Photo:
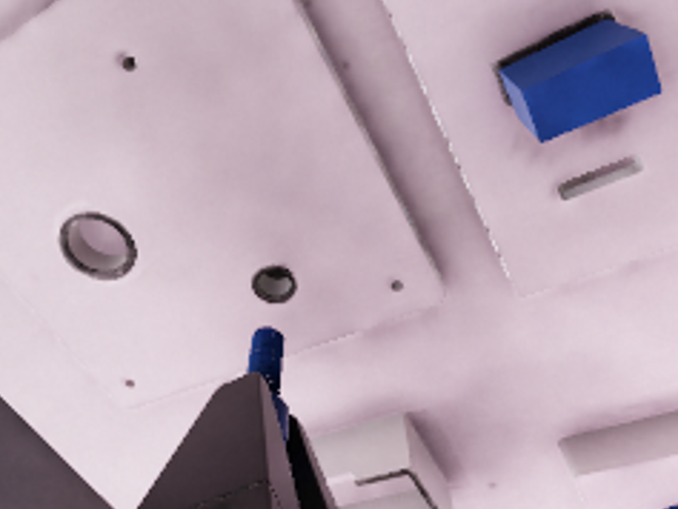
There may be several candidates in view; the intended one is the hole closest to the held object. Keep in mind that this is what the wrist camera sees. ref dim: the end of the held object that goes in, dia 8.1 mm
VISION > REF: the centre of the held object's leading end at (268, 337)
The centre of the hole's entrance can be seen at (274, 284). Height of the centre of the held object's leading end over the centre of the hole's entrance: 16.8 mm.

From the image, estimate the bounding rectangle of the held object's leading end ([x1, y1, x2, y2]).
[252, 325, 284, 348]
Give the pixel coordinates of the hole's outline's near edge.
(276, 271)
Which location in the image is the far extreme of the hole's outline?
(272, 297)
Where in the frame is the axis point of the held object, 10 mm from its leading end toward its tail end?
(264, 369)
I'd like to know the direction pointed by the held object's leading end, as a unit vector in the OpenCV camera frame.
[0.12, -0.58, 0.81]
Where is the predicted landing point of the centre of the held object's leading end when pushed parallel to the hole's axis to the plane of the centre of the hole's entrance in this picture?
(274, 295)
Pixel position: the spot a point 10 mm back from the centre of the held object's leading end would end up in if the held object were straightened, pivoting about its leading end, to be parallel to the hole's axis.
(264, 366)
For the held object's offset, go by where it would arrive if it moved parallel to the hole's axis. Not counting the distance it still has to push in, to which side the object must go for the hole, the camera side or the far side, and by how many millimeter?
To the camera side, 4 mm.
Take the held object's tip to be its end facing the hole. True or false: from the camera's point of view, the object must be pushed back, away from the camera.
False
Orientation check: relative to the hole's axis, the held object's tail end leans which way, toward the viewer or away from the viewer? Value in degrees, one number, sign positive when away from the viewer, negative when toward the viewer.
7
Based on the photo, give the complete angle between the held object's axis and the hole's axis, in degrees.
7 degrees
